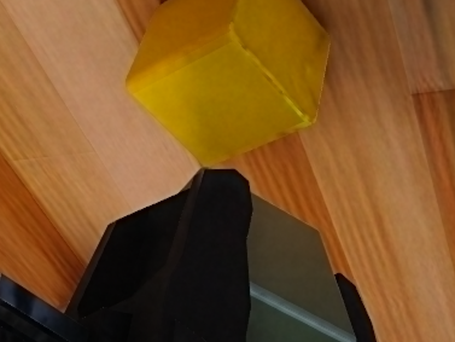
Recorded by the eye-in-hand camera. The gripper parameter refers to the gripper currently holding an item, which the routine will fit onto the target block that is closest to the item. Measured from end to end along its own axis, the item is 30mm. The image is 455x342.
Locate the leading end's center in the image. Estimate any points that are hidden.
[216, 245]

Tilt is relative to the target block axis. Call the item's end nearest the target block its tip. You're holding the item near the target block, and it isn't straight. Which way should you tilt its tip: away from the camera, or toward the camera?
toward

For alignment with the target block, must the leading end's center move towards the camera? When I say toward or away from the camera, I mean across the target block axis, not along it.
Yes

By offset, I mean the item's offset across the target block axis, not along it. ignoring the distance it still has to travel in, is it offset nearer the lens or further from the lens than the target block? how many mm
further from the lens, 12.0 mm

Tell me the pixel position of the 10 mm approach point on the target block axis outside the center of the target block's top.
[206, 142]

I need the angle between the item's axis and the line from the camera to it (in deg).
40.9 degrees

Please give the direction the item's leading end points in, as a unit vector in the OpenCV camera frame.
[-0.07, -0.57, 0.82]

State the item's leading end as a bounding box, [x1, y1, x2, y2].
[112, 159, 321, 319]

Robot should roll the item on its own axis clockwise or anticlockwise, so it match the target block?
clockwise

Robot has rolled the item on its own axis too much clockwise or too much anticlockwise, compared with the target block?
anticlockwise

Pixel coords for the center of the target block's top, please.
[217, 107]

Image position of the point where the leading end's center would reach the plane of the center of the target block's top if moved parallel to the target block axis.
[240, 155]

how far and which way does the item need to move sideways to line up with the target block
7.4 mm left

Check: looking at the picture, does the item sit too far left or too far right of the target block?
Too far right
